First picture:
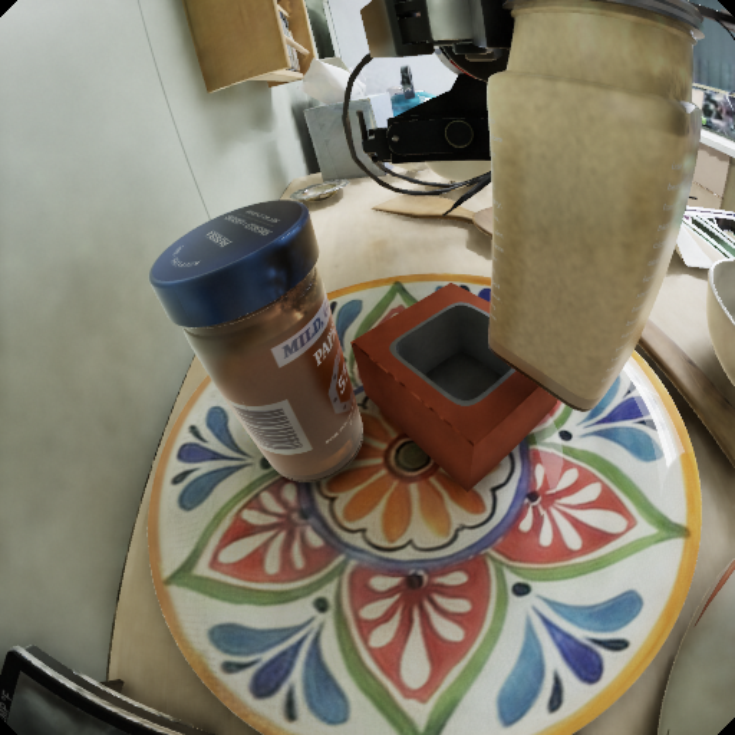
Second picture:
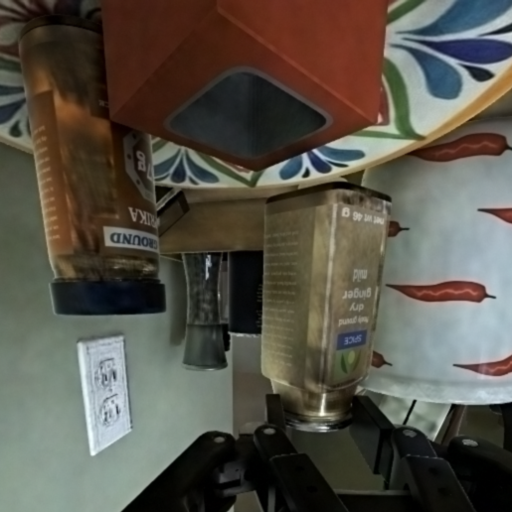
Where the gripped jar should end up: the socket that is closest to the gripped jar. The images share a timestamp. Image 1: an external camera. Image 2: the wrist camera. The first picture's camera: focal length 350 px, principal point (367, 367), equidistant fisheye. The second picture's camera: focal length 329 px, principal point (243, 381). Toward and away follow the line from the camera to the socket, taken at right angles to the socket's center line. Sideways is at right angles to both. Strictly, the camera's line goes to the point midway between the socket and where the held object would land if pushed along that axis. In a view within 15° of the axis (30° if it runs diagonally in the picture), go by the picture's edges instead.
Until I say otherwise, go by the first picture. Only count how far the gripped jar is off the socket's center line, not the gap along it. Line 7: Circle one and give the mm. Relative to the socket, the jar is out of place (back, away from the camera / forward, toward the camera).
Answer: Forward, toward the camera, 12.8 mm
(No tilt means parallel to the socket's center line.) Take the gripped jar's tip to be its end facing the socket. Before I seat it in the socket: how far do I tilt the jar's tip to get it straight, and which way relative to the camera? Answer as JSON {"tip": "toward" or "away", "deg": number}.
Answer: {"tip": "toward", "deg": 3.8}
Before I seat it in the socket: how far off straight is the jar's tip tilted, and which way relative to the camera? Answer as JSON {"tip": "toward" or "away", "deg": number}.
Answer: {"tip": "away", "deg": 3.8}
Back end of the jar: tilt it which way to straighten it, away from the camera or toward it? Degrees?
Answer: Away from the camera, 3.8°
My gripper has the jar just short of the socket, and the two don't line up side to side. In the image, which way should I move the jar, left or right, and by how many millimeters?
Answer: Left, 38.6 mm
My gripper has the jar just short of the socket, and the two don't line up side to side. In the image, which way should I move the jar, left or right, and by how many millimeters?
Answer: Left, 38.6 mm
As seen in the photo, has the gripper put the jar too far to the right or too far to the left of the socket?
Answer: It has put it too far to the right.
